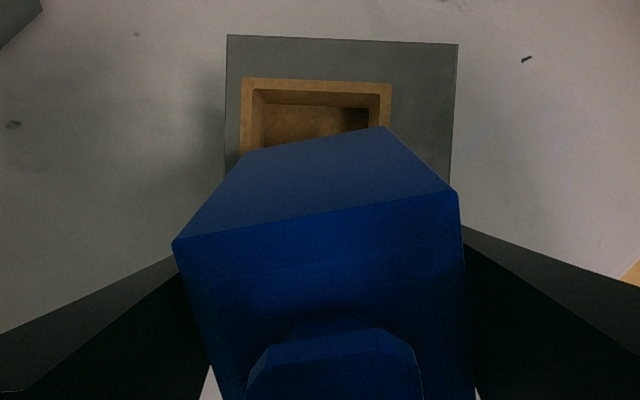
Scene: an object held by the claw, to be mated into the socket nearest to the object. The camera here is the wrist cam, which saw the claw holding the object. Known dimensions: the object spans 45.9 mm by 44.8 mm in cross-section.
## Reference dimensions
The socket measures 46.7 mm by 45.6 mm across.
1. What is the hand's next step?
Swing the object's tail end 14° toward the top of the picture, pivoting on its leading end. Turn it 13° clockwise, as seen from its tail end. Move the object 5 mm to the left and 17 mm toward the top of the picture. Then guide it straight in.

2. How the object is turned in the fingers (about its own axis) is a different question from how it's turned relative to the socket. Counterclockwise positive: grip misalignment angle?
+7°

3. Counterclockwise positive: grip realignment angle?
-7°
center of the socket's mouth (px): (313, 154)
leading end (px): (327, 203)
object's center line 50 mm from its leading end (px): (332, 278)
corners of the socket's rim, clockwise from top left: (252, 88), (380, 93), (374, 218), (248, 213)
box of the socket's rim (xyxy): [248, 88, 380, 218]
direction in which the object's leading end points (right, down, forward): [0.00, -0.32, 0.95]

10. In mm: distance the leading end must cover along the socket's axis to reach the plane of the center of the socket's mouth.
Unclear from nearly end-on: about 7 to 23 mm. A look from the side would settle it.
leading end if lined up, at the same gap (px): (313, 152)
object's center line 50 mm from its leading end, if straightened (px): (331, 222)
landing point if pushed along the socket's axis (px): (326, 200)
